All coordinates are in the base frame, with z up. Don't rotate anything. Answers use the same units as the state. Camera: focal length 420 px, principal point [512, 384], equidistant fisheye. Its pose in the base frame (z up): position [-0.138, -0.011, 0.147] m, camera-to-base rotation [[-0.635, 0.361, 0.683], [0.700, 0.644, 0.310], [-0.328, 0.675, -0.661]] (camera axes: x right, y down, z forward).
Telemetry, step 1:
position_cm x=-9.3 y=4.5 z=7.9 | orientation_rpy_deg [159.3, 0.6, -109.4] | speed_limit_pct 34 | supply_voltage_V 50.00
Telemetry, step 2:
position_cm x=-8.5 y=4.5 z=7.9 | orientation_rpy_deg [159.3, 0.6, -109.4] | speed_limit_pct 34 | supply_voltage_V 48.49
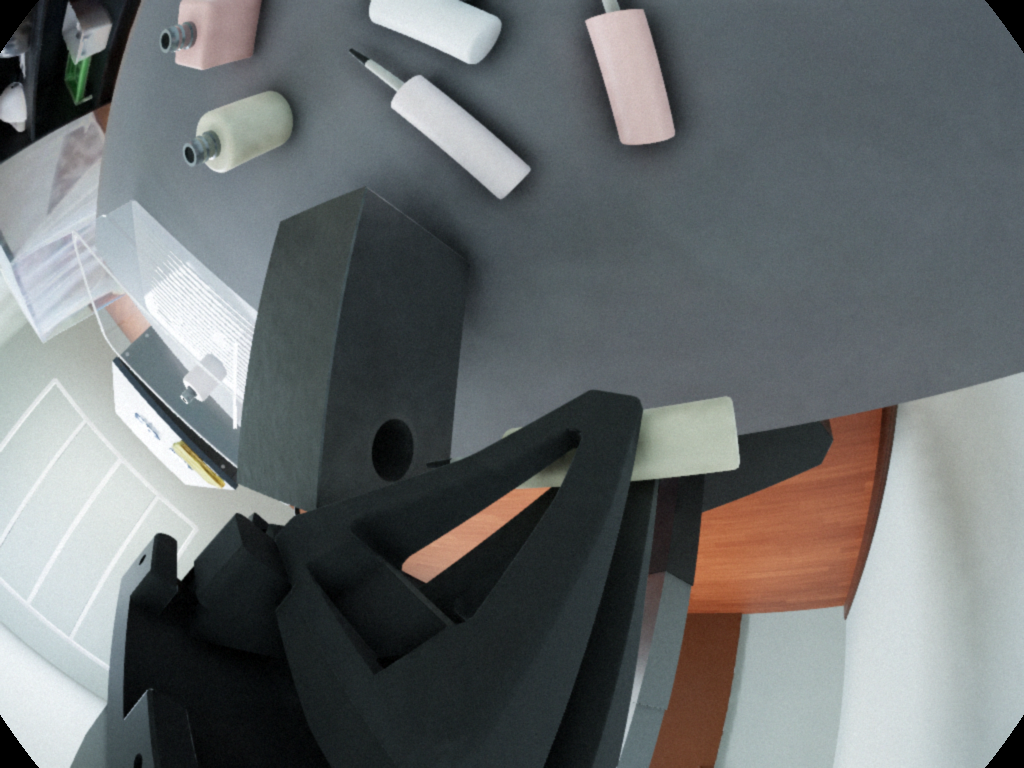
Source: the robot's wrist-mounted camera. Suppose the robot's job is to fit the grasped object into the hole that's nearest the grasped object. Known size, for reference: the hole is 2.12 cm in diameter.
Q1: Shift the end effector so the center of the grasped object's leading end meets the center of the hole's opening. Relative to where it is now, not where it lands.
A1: x=1.6 y=-0.8 z=-0.5
